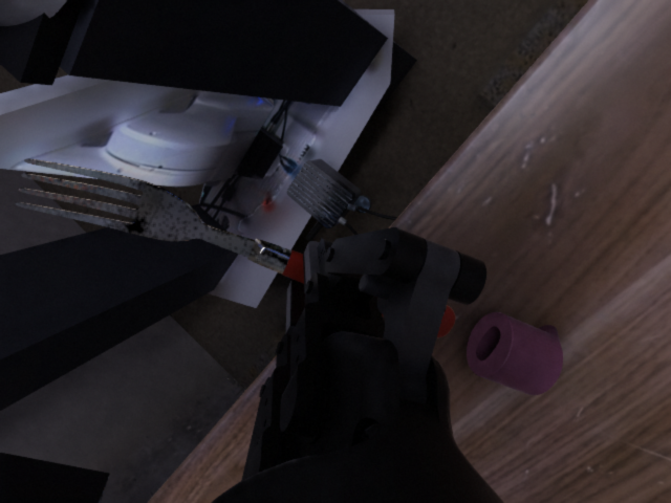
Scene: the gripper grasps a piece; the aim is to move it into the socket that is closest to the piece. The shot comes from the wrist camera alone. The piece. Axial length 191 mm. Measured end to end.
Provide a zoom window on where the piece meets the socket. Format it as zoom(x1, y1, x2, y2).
zoom(400, 280, 510, 390)
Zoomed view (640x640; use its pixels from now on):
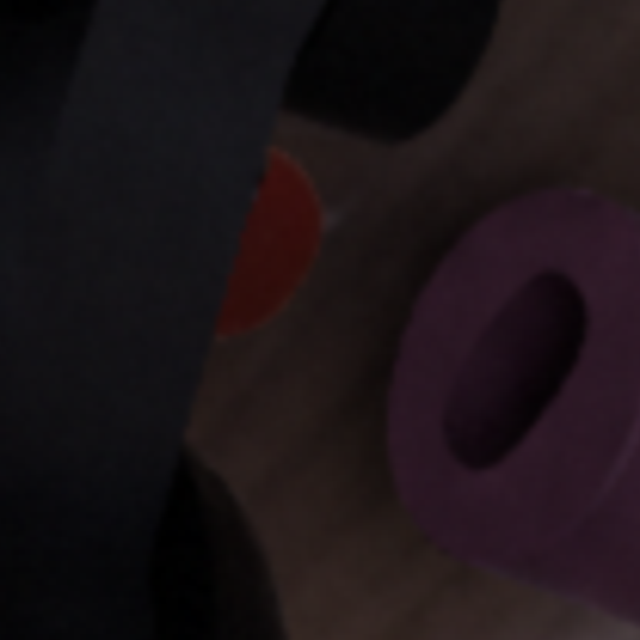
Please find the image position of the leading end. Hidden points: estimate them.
[298, 265]
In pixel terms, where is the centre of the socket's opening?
[513, 370]
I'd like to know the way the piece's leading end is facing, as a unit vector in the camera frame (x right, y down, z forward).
[0.91, 0.36, 0.21]
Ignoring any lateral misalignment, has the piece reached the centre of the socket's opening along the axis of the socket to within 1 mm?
No
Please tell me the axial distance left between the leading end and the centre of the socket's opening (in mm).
23.0 mm
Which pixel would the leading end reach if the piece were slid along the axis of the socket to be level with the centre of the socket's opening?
[517, 352]
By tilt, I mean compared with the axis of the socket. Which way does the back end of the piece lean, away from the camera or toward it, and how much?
Away from the camera, 3.7 degrees.
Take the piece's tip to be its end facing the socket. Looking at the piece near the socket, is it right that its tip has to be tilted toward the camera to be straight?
No
